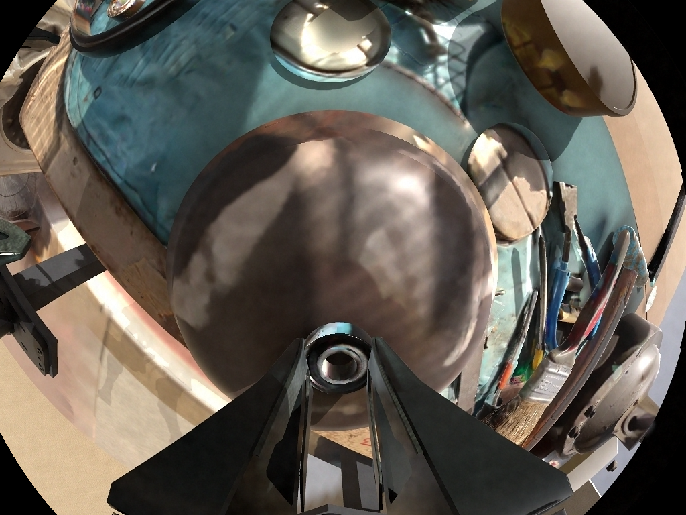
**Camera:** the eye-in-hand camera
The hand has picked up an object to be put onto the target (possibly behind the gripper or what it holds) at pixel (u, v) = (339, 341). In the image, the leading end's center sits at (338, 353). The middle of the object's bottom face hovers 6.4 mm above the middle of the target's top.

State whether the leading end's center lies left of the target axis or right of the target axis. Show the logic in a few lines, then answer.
Leading end at (338, 353), target at (339, 341)
Gap along the axis ≈ 6.4 mm
Pushed straight on, it lands at (338, 343)
Its miss has a component of 1.5 px left
Scale that way ≈ 2.48 px/mm
Offset = 1.5 / 2.48 = 0.6 mm
So: left

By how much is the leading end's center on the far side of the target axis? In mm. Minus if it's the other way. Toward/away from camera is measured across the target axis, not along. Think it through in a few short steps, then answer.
Leading end at (338, 353), target at (339, 341)
Gap along the axis ≈ 6.4 mm
Pushed straight on, it lands at (338, 343)
Its miss has a component of 2.3 px farther from the camera
Scale that way ≈ 1.99 px/mm
Offset = 2.3 / 1.99 = 1.2 mm
So: 1.2

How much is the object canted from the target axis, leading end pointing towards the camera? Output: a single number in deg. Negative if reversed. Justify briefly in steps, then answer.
Leading end at (338, 353)
10 mm back along its center line: (339, 368)
If it were straight, that would be at (340, 370)
The difference has a component of 1.3 px closer to the camera
At about 2.08 px/mm, that's 1.3 / 2.08 = 0.6 mm
Its rear end leans asin(0.6 / 10) = 3° that way, so its leading end points farther from the camera
So: -3
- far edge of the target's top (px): (344, 404)
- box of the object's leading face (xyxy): [302, 321, 374, 380]
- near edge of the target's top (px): (333, 248)
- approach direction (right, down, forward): [-0.06, -0.29, 0.95]
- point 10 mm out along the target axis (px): (340, 356)
